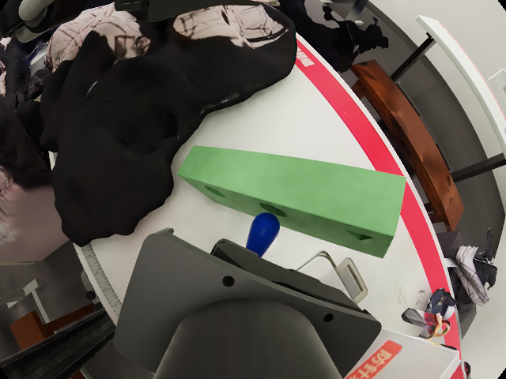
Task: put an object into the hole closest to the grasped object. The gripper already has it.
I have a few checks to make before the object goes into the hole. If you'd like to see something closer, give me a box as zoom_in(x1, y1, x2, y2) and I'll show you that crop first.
zoom_in(240, 170, 340, 270)
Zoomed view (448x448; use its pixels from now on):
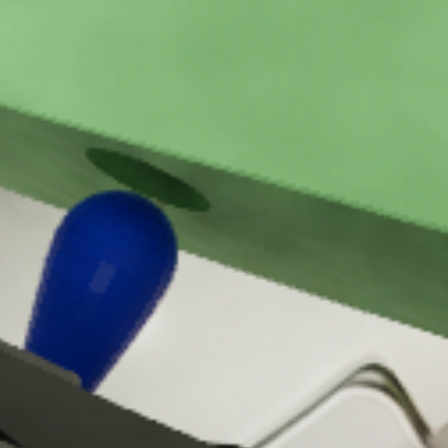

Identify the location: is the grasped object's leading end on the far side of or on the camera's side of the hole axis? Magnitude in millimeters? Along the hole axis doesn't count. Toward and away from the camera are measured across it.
Unclear from this view: probably between 8.0 mm to the camera's side and 4.0 mm to the far side. I'd look again from closer, or from another side.

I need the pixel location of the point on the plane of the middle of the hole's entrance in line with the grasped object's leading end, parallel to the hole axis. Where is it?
[150, 177]

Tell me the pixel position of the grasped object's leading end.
[142, 195]

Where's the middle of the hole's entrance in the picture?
[147, 181]

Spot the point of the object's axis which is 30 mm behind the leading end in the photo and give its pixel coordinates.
[67, 354]

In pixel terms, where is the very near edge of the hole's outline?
[154, 166]

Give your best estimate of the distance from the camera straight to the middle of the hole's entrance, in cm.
16.4 cm

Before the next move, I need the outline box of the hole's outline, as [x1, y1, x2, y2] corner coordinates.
[85, 148, 211, 211]

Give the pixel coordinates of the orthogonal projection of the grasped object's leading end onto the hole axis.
[139, 198]

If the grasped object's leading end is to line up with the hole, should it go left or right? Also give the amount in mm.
left, 0.2 mm

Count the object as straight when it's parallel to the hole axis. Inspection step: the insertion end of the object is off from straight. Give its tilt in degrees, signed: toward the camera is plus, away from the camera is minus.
14.6°

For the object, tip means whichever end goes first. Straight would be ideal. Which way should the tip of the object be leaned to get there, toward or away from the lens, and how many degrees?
Away from the lens, 14.6°

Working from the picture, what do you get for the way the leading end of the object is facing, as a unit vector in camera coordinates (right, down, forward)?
[0.41, -0.91, 0.02]
